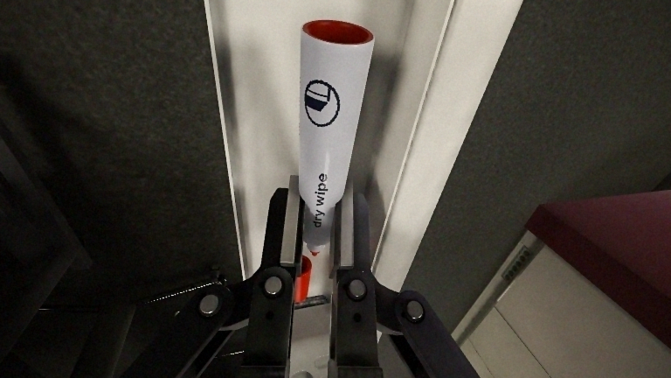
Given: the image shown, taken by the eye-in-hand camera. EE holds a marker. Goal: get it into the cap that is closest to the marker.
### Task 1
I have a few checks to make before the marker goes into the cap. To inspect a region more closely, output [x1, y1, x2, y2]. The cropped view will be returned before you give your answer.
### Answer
[260, 200, 360, 300]
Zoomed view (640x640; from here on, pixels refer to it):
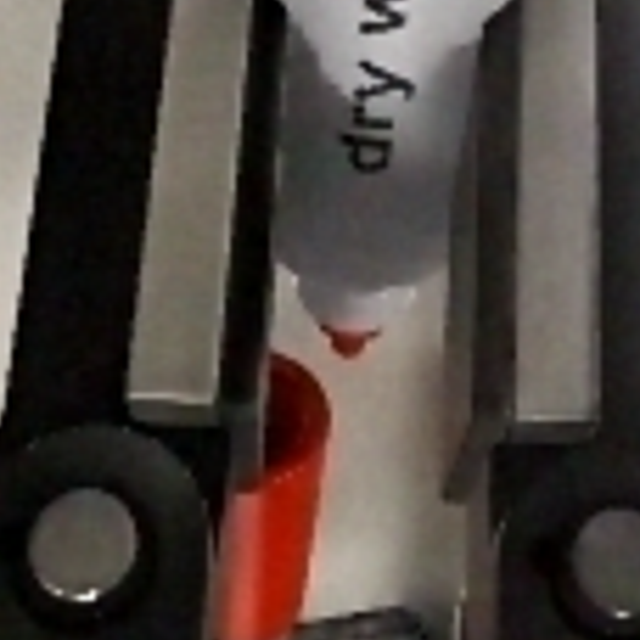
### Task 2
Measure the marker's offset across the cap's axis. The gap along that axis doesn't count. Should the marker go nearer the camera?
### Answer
Yes
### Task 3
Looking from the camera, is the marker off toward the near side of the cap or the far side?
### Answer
Far side
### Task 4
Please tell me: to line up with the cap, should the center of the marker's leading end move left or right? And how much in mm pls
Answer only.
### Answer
9.1 mm left
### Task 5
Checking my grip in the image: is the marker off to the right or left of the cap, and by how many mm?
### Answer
Right, 9.1 mm
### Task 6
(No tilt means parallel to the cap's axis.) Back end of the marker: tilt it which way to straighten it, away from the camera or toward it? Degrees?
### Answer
Away from the camera, 12°
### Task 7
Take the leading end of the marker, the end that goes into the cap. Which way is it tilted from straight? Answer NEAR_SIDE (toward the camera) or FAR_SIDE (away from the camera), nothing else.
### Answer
FAR_SIDE
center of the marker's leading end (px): (347, 354)
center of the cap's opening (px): (242, 412)
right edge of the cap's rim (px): (307, 413)
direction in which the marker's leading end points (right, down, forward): [-0.11, 0.67, 0.73]
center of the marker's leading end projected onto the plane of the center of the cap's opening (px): (343, 405)
